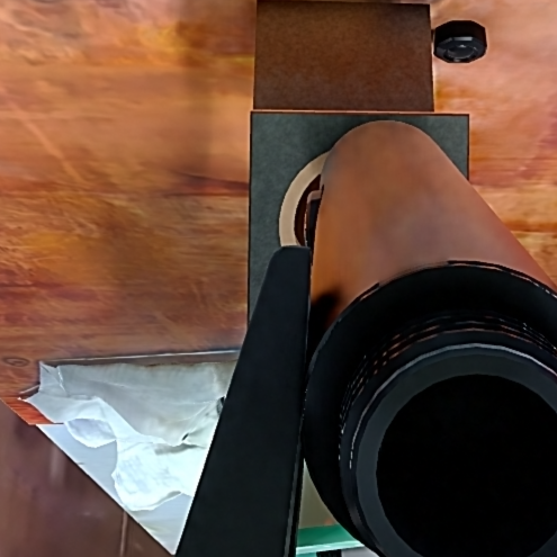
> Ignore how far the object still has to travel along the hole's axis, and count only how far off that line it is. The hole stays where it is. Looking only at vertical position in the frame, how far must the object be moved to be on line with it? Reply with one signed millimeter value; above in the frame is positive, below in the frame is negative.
-9 mm
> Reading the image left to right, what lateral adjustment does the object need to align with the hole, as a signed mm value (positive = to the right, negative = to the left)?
-4 mm
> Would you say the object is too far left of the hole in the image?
No
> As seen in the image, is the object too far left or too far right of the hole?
Too far right
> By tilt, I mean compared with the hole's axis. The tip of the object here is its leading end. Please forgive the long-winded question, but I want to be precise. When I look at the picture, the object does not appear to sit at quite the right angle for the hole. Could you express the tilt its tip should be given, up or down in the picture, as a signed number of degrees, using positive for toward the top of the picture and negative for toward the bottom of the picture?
-3.8°
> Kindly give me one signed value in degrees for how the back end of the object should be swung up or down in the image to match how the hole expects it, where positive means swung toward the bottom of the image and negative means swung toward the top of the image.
-3.8°
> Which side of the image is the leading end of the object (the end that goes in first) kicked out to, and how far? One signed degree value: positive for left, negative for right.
-3.3°
